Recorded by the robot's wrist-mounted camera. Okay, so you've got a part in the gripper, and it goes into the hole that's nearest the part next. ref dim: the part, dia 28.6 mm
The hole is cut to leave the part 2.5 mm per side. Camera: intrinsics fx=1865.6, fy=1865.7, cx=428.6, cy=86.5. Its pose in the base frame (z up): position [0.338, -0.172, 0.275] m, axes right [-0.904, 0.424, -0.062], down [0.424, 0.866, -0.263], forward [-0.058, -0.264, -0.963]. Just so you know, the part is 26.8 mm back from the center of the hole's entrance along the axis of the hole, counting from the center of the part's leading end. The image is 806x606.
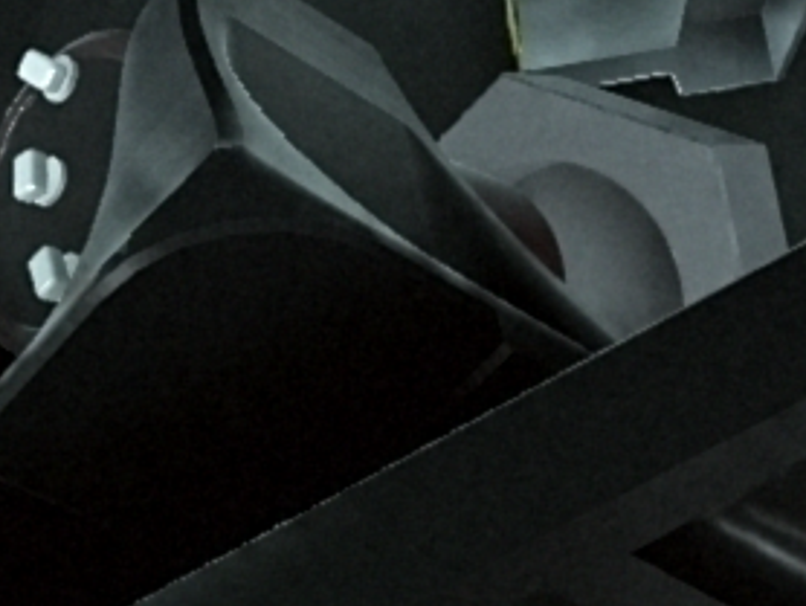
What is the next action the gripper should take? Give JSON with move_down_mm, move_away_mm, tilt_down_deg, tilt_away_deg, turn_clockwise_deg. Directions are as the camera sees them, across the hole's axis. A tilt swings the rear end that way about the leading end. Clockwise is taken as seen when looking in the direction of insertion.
{"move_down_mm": 0.4, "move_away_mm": 3.4, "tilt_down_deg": 18, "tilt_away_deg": -12, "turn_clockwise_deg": 0}
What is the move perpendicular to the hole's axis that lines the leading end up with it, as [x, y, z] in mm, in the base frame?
[3.0, -0.6, -1.6]
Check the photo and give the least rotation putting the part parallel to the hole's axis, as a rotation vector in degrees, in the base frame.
[-19, -5, 10]
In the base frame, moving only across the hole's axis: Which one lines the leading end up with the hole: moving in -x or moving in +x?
+x
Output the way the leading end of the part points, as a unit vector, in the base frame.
[-0.52, 0.36, -0.78]
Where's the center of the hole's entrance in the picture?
[546, 306]
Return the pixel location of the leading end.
[461, 316]
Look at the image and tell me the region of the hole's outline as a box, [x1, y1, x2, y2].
[418, 159, 684, 453]
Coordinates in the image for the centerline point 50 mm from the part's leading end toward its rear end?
[64, 189]
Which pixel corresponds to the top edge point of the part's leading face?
[466, 183]
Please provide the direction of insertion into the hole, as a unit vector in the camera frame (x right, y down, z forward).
[0.49, 0.03, 0.87]
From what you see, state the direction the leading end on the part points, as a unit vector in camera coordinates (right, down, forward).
[0.67, 0.30, 0.68]
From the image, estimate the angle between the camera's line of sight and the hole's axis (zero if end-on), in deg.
26 degrees
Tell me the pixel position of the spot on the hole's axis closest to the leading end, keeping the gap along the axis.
[432, 326]
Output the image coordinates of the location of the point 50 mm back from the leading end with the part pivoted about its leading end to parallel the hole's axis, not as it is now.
[157, 368]
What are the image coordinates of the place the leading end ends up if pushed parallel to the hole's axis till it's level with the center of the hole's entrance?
[572, 297]
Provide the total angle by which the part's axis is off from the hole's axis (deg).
22 degrees
